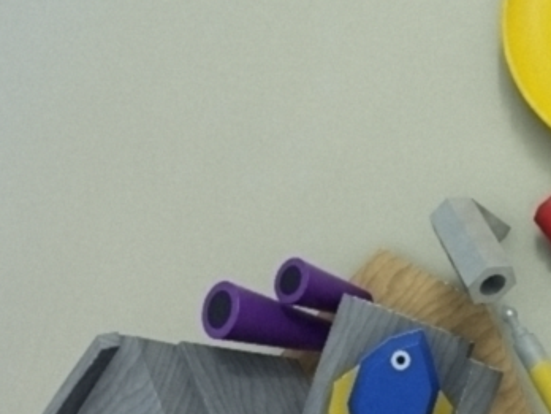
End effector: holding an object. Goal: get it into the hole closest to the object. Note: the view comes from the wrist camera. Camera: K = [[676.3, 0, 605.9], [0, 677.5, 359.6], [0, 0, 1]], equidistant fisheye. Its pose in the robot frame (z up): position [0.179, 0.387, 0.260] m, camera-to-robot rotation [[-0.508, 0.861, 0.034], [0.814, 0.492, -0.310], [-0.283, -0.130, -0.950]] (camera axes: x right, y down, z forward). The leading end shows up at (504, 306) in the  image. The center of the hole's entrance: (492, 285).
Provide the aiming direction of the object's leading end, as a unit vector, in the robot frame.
[-0.38, -0.90, -0.20]

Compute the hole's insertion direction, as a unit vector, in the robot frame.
[-0.37, -0.90, -0.21]

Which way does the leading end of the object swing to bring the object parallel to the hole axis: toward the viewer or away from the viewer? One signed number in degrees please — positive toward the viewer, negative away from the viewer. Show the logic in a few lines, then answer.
If it were straight, the object would be seen about 54° from end-on
It's seen about 54° from end-on
Its rear end leans 54 - 54 = 0°
Final answer: 0

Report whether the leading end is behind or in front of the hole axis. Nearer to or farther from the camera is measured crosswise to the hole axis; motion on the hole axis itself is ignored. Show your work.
Leading end at (504, 306), hole at (492, 285)
Gap along the axis ≈ 9.2 mm
Pushed straight in, it lands at (493, 288)
Its miss has a component of 3.6 px away from the viewer
Scale that way ≈ 1.7 px/mm
Offset = 3.6 / 1.7 = 2.1 mm
Final answer: behind

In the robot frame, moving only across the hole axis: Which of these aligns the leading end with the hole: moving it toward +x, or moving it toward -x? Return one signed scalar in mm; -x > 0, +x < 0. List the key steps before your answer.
Move to the right ≈ 0.3 mm, along [-0.87, 0.42, -0.26]
Move away from the viewer ≈ -2.1 mm, along [0.32, 0.09, -0.94]
x: 0.3 × -0.87 + -2.1 × 0.32 = -0.9 mm
Final answer: +0.9

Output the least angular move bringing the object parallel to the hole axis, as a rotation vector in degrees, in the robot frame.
[1, 0, 0]

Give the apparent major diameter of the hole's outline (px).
29 px

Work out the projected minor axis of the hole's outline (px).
18 px

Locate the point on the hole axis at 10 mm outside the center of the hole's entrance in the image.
(503, 304)

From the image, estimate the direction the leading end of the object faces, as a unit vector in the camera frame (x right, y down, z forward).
[-0.49, -0.74, 0.46]
